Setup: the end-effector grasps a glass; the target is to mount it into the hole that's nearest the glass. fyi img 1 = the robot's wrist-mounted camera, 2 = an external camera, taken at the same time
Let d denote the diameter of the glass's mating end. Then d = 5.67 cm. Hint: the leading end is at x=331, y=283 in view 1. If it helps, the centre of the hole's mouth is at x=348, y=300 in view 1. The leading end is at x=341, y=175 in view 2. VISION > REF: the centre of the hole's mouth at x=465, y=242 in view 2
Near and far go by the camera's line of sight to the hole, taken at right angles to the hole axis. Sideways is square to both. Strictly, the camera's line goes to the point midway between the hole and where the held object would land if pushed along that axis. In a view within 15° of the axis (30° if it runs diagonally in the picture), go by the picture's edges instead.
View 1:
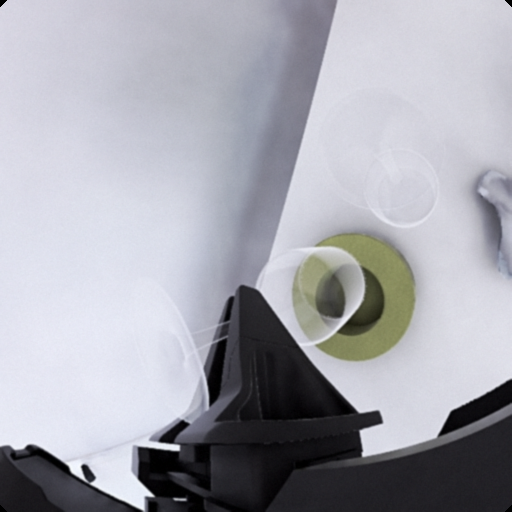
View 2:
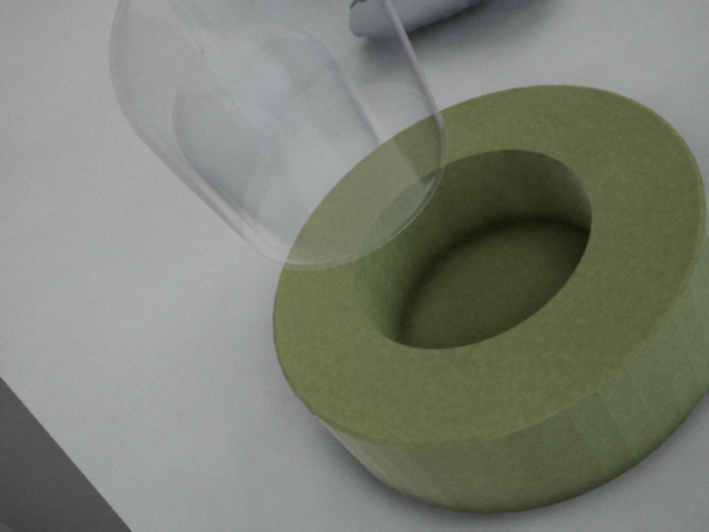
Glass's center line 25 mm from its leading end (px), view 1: x=314, y=291
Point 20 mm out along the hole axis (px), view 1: x=340, y=306
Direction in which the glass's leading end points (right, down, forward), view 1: [0.68, -0.12, 0.72]
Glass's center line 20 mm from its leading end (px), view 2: x=301, y=118
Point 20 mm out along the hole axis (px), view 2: x=433, y=188
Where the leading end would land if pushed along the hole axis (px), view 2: x=396, y=254
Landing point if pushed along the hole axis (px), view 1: x=344, y=278

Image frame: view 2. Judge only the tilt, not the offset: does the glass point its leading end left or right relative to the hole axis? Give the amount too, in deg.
0 deg

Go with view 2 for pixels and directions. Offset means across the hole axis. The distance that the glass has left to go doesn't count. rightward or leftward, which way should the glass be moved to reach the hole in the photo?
rightward

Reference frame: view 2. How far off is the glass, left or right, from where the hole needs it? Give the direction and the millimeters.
16.1 mm left

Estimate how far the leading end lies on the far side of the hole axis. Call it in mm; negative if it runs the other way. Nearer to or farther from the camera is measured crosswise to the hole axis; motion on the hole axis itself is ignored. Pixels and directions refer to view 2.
10.5

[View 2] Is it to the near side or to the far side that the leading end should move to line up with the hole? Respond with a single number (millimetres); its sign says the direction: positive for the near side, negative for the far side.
10.5

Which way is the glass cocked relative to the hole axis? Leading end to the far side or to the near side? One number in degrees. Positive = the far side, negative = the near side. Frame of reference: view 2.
6

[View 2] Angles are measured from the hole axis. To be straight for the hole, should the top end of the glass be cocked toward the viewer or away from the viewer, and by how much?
Away from the viewer, 6°

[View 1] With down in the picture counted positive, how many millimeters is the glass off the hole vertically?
-18.2 mm

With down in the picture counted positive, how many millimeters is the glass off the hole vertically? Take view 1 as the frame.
-18.2 mm
